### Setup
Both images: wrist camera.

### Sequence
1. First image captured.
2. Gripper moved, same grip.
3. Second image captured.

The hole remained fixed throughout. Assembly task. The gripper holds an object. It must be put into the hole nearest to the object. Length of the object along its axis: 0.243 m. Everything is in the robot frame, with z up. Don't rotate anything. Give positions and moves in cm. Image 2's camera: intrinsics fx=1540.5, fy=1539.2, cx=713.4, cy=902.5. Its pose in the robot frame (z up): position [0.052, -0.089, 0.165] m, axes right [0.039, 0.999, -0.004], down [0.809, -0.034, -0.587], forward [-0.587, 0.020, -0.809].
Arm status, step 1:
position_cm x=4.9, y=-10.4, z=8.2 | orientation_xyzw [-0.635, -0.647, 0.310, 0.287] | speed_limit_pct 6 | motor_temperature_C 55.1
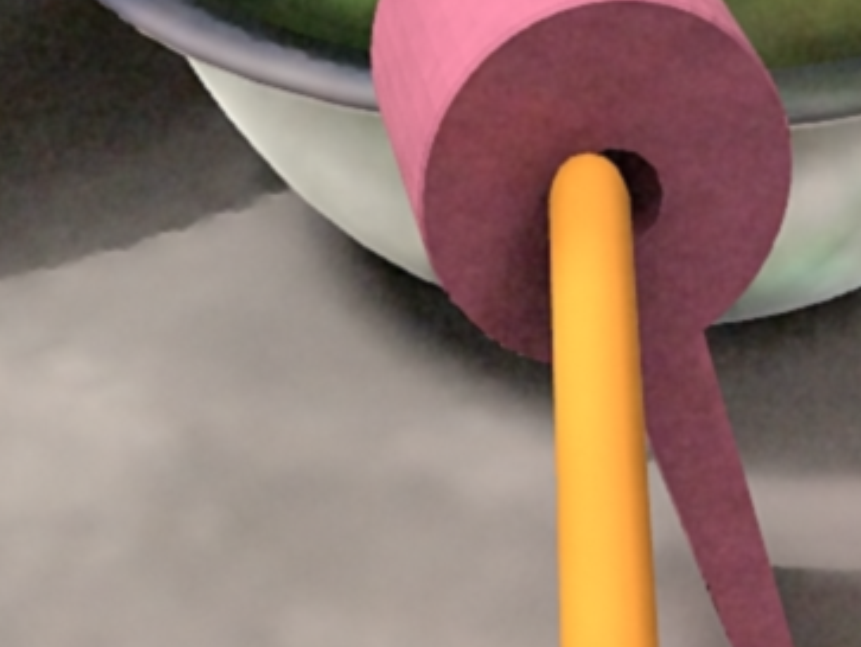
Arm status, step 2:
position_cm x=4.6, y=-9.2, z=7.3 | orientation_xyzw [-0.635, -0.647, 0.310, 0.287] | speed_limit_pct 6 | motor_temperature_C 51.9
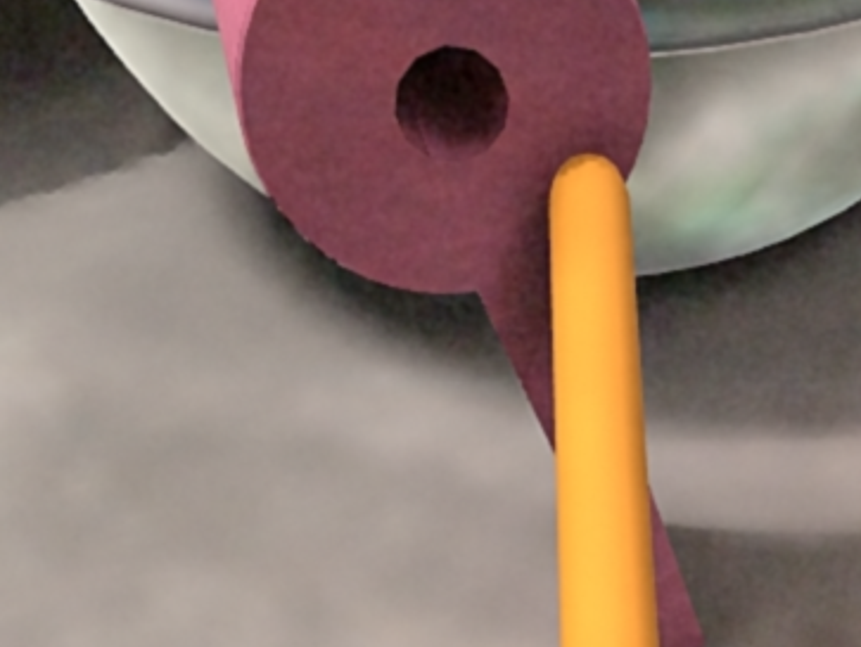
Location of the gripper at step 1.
x=4.9, y=-10.4, z=8.2
